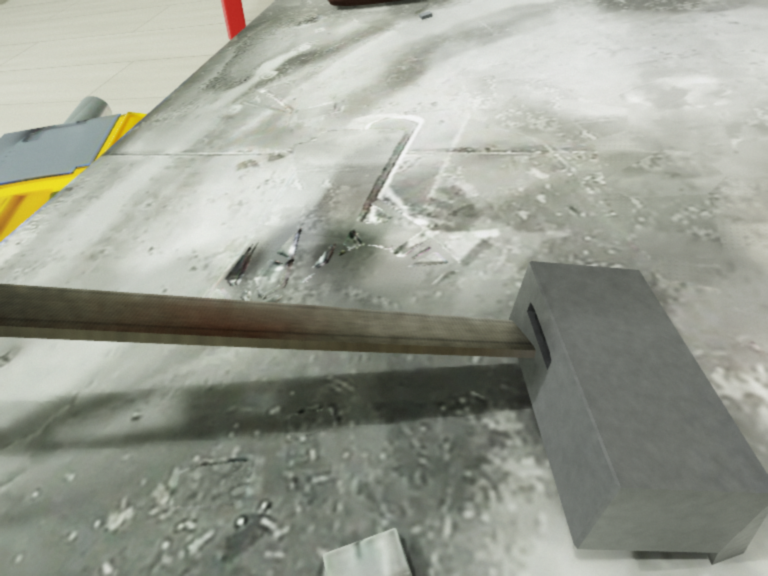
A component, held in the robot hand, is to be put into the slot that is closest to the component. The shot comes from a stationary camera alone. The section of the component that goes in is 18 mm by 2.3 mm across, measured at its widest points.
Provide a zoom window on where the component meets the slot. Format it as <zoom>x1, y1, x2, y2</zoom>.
<zoom>300, 150, 650, 500</zoom>
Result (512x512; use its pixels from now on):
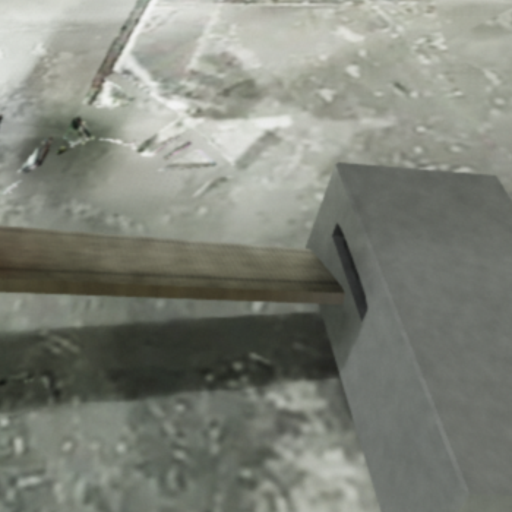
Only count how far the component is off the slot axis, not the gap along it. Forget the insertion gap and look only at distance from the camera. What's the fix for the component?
Move it away from the camera.
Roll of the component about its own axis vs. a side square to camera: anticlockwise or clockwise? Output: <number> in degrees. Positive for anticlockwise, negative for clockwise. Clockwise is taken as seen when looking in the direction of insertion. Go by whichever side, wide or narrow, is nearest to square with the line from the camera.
-22
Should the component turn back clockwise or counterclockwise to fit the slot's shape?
clockwise
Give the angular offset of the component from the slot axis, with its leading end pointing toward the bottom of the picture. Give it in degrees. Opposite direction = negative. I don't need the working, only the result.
0
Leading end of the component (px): (324, 273)
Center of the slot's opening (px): (349, 268)
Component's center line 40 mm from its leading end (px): (64, 257)
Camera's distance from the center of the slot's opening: 13.4 cm
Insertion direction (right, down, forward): [0.99, 0.07, 0.11]
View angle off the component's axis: 69°
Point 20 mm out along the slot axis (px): (224, 259)
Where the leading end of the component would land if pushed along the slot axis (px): (353, 275)
